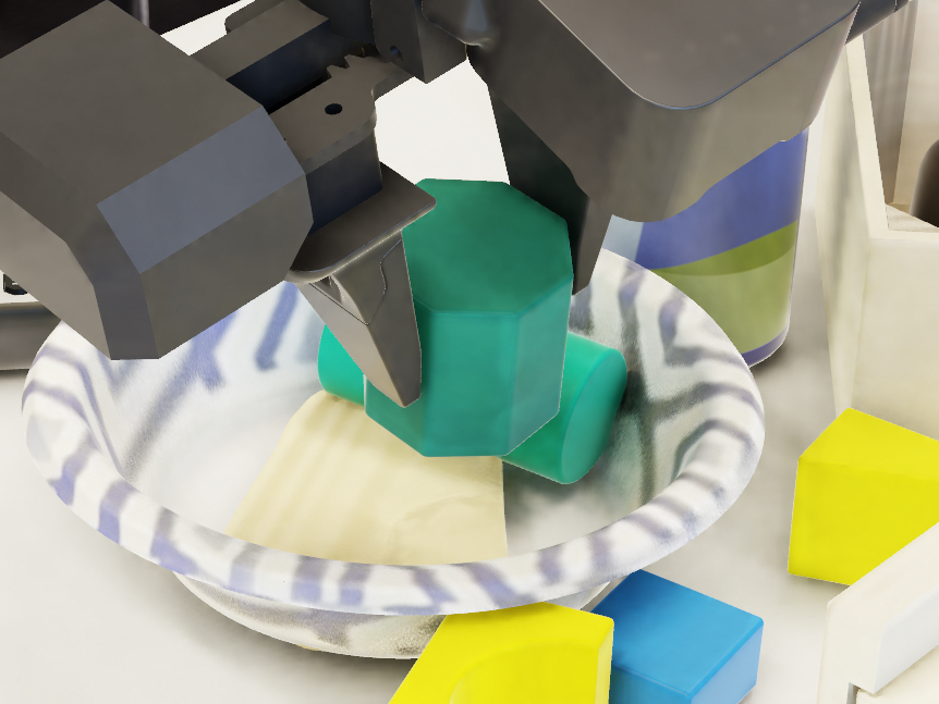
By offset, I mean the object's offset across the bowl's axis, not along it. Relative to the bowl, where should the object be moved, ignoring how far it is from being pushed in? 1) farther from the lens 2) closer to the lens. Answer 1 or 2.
1
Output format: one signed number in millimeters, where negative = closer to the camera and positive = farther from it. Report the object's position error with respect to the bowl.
-17.1
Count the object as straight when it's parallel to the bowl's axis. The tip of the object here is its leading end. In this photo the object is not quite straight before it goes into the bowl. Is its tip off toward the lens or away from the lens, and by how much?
Away from the lens, 16°
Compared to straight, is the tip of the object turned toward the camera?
No
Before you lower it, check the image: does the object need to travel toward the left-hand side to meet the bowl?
Yes
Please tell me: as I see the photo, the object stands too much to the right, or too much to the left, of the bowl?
Too much to the right
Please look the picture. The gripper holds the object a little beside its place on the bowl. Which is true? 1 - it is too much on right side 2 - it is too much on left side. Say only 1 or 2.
1
